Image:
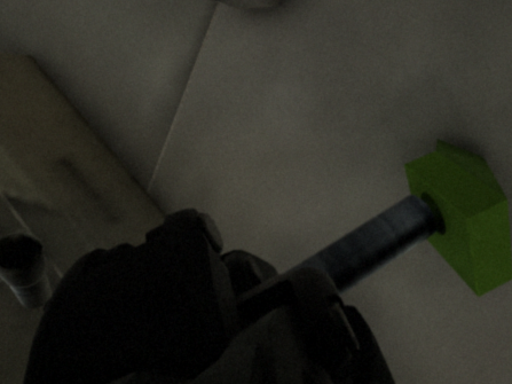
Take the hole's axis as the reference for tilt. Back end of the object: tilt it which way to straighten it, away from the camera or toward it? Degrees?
Away from the camera, 6.7°
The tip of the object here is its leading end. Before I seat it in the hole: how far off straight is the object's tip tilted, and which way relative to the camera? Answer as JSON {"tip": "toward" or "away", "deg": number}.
{"tip": "away", "deg": 6.7}
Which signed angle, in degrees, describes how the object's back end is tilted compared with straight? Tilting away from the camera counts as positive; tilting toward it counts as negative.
-6.7°
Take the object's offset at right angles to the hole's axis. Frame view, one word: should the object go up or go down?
down
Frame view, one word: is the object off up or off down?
up
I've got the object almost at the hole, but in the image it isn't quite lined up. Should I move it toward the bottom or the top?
bottom
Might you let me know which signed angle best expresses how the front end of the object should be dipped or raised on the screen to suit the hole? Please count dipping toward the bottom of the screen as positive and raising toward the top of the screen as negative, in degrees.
+7.0°
